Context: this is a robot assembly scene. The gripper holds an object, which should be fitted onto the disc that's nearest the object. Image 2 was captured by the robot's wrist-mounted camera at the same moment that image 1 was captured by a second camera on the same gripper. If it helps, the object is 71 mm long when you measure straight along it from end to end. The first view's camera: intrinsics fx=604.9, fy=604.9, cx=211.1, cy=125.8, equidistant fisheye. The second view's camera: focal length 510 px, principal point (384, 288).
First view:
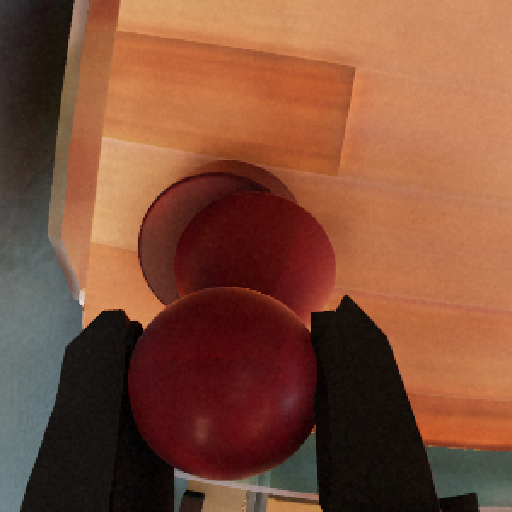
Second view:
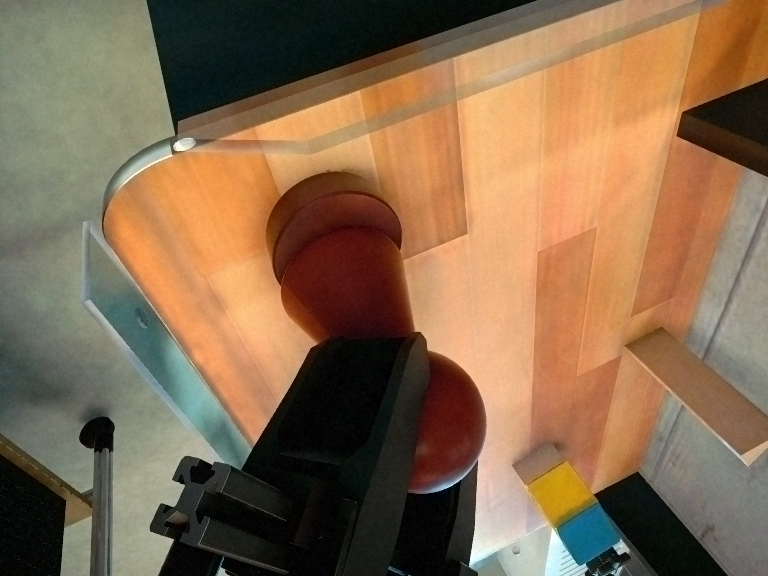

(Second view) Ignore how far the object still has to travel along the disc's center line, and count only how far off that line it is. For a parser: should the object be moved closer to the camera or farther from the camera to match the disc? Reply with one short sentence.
It should be moved closer to the camera.
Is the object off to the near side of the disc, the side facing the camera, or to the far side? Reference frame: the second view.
far
